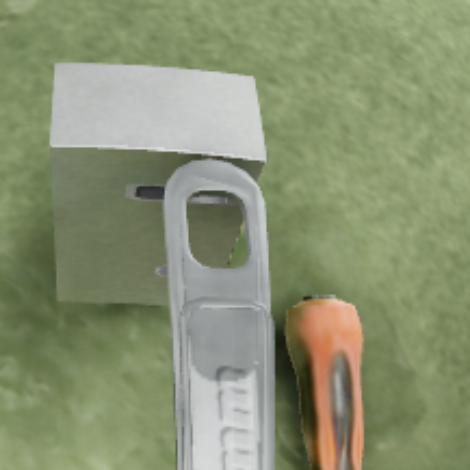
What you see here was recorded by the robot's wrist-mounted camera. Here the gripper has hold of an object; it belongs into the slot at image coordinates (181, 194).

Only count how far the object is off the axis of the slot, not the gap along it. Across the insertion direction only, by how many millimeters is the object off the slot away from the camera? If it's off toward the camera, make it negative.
-21.8 mm
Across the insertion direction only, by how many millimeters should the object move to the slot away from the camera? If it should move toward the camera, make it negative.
+21.8 mm
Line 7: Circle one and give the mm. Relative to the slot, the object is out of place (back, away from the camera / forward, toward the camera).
Forward, toward the camera, 21.8 mm
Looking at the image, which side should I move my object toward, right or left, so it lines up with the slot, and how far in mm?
Left, 8.0 mm
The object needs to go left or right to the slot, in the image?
Left
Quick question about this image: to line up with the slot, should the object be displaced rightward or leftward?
It should be displaced leftward.
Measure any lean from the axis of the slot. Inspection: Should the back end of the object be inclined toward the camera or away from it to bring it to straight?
The back end should be inclined 11° toward the camera.
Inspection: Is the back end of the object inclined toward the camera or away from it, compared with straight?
The back end is inclined 11° away from the camera.
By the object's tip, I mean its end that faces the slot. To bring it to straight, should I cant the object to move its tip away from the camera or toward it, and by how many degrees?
Tip away from the camera, 11°
